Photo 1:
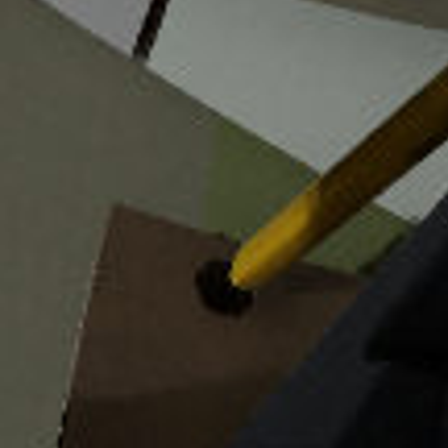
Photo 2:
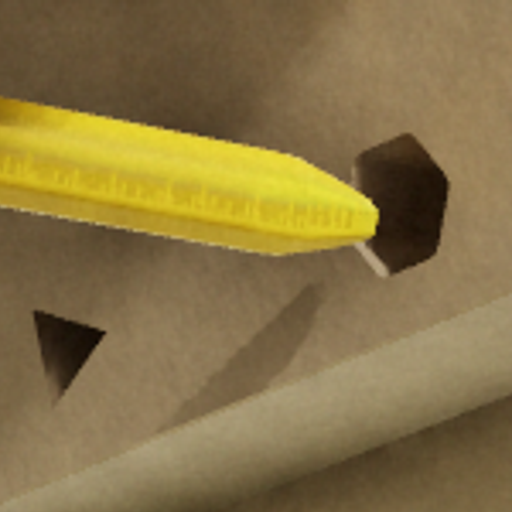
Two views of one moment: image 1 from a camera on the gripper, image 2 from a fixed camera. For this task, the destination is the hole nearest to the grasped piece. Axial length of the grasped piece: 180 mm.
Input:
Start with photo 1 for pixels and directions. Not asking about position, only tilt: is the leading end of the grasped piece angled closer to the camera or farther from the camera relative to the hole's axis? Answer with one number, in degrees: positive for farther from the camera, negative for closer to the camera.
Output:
5
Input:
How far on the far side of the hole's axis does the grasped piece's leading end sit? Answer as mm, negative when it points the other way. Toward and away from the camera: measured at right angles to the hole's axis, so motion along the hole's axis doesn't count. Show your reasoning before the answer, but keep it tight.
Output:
Photo 1: leading end at (238, 280), hole at (225, 287)
Photo 2: leading end at (369, 222), hole at (395, 205)
Let g be the gap along the axis, d the offset away from photo 1's camera, and s the offset to the right in photo 1
s ≈ 1.4 mm
In photo 1 it looks 2.0 mm out along the axis: 0.58 g + 0.82 d - 0.01 s = 2.0
In photo 2 it looks 1.9 mm out along the axis: 0.65 g - 0.17 d + 0.74 s = 1.9
Solving: g = 1.7 mm, d = 1.3 mm
Final answer: 1.3
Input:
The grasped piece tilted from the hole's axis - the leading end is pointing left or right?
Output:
Left
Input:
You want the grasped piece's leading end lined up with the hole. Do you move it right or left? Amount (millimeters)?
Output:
1.4 mm left
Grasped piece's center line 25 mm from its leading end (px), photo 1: (306, 221)
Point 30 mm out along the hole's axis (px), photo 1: (272, 179)
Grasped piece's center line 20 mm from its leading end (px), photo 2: (155, 181)
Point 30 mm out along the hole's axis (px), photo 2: (130, 166)
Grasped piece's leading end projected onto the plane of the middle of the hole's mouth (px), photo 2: (382, 223)
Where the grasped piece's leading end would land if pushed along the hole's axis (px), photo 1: (236, 285)
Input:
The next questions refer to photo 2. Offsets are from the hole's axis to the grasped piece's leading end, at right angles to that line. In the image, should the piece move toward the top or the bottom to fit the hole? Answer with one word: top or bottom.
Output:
top
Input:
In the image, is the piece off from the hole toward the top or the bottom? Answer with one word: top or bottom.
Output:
bottom
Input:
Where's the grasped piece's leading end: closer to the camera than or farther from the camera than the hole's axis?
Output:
Farther
